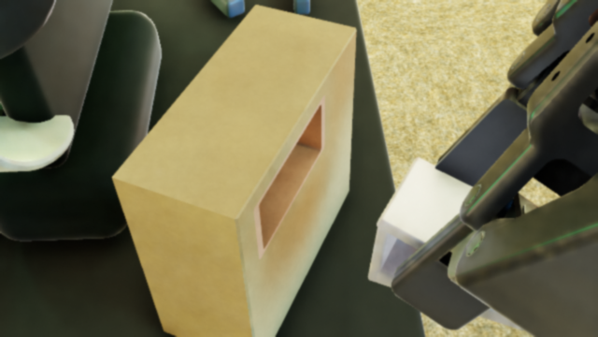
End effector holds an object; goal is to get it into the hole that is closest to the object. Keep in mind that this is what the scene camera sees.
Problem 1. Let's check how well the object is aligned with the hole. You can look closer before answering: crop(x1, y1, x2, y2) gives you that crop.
crop(180, 17, 500, 337)
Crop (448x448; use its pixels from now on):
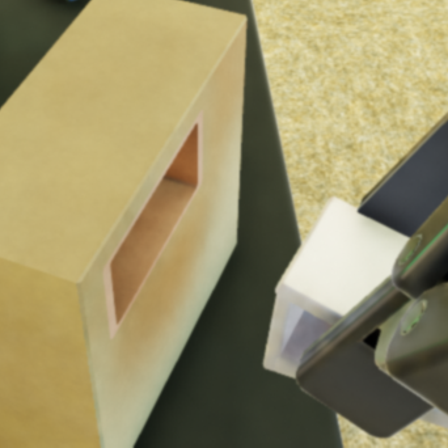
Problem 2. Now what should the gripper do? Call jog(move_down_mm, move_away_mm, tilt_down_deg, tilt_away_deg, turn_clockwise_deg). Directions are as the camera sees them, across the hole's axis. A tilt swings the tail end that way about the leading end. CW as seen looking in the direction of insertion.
jog(-2.3, -3.2, 1, 0, -21)
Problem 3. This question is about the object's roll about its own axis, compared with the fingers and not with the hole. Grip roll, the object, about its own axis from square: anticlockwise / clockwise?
clockwise
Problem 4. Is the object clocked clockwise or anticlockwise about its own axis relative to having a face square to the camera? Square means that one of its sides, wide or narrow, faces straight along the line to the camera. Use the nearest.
anticlockwise
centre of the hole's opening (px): (158, 220)
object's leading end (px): (296, 275)
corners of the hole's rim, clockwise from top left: (197, 120), (197, 186), (116, 326), (109, 263)
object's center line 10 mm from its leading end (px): (343, 289)
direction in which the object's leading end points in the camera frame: [-0.92, -0.27, 0.28]
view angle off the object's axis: 82°
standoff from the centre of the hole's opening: 31.0 mm
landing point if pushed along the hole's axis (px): (159, 232)
